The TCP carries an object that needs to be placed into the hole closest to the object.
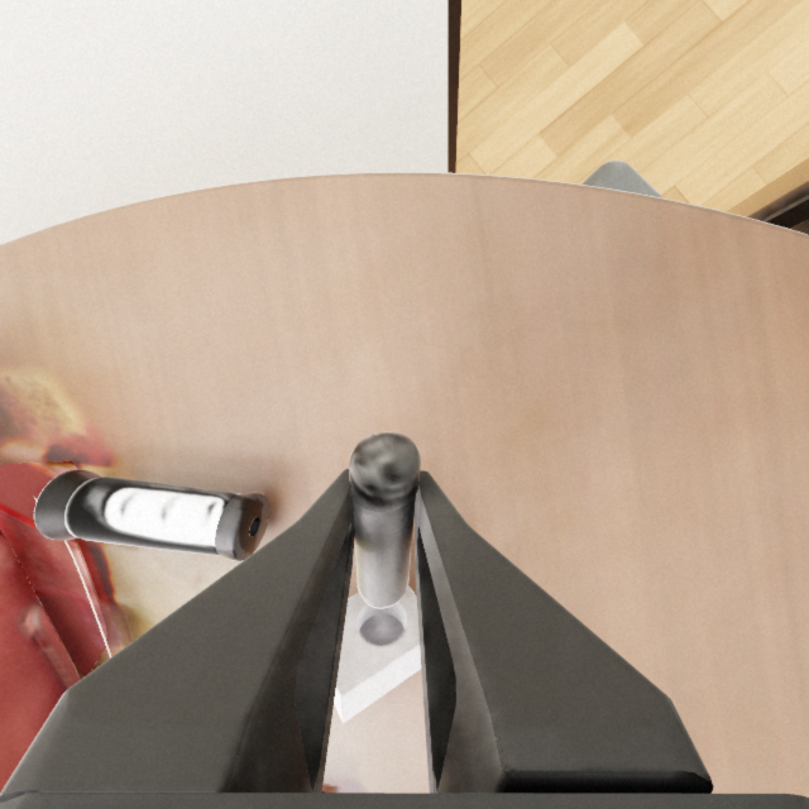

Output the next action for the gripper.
It's lined up and straight, so push it straight in.
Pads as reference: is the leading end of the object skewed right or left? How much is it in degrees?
0°
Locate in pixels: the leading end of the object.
[382, 589]
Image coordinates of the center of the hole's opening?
[381, 620]
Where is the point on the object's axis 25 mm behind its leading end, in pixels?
[382, 541]
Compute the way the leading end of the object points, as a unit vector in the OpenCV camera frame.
[-0.03, 0.81, 0.58]
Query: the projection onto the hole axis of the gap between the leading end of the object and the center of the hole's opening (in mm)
18
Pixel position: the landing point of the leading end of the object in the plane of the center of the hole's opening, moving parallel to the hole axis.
[381, 618]
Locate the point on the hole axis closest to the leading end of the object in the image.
[382, 590]
